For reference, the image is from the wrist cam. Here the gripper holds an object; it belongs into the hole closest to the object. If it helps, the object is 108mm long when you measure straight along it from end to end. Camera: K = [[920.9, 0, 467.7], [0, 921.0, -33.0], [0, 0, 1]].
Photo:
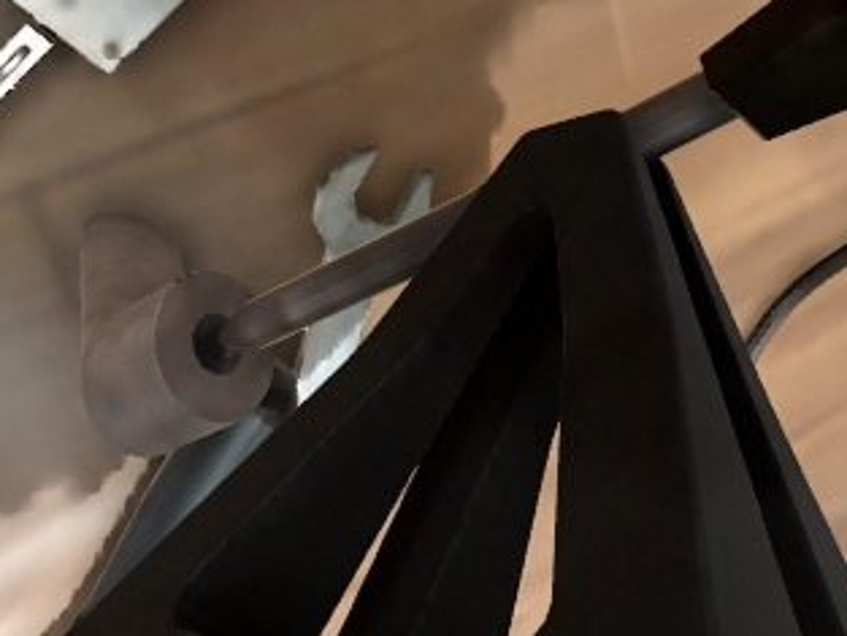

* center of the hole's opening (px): [218, 343]
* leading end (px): [226, 338]
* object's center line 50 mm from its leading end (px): [506, 198]
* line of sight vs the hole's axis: 42°
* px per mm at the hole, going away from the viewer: 5.5
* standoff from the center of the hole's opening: 2.0 mm
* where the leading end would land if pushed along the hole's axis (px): [217, 343]
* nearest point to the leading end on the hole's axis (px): [226, 339]
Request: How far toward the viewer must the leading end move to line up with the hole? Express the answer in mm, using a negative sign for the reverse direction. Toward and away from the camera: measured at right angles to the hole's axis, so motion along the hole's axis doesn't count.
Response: 0.0
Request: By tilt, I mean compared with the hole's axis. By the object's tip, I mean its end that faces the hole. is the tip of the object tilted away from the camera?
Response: no
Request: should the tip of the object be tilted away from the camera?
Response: yes
